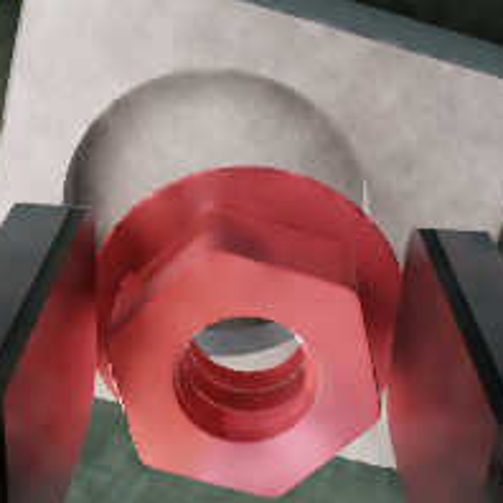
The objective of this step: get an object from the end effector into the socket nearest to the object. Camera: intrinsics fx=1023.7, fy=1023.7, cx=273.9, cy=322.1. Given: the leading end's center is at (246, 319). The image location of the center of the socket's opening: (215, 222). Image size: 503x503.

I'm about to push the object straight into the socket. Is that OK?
No. Move the object 5 mm left. Then guide it straight in.

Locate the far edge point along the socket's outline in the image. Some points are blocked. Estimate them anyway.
(203, 356)

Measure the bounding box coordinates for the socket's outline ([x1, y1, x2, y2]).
[62, 67, 368, 357]

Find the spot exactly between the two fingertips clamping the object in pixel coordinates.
(246, 338)

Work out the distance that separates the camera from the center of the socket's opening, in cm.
13.1 cm

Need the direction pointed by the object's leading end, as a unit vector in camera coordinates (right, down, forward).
[-0.01, -0.43, 0.90]

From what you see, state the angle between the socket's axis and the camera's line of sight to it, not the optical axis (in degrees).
21 deg

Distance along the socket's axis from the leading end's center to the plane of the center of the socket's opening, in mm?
28 mm

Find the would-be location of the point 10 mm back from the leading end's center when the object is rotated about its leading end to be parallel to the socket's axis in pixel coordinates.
(244, 366)

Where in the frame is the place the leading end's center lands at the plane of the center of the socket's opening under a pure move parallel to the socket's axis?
(252, 222)

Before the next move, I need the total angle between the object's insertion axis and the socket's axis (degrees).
1 deg
